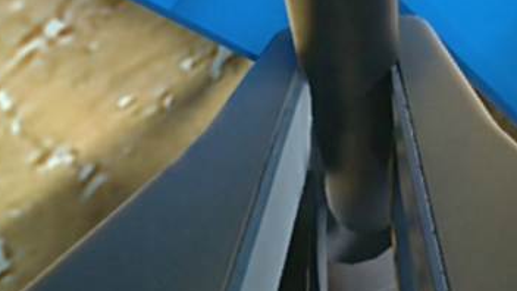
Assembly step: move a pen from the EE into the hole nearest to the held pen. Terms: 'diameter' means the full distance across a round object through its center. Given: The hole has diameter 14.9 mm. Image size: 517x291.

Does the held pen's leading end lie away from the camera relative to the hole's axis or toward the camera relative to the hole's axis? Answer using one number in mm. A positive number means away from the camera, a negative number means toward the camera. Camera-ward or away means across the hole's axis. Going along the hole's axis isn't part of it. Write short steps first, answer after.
Leading end at (366,200), hole at (353,221)
Gap along the axis ≈ 2.0 mm
Pushed straight in, it lands at (368,208)
Its miss has a component of 9.4 px away from the camera
Scale that way ≈ 5.48 px/mm
Offset = 9.4 / 5.48 = 1.7 mm
=> 1.7

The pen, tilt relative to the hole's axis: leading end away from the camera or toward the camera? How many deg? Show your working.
If it were straight, the pen would be seen about 38° from end-on
It's seen about 22° from end-on
Its rear end leans 38 - 22 = 16° toward the camera, so its leading end points away from the camera
=> 16 degrees away

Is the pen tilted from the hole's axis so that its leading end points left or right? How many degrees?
1 degree left

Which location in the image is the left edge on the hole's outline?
(303,231)

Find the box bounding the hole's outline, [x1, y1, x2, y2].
[303, 181, 403, 264]

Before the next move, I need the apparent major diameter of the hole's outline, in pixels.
102

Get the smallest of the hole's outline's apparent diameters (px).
80

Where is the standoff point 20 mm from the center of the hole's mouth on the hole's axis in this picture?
(332,130)
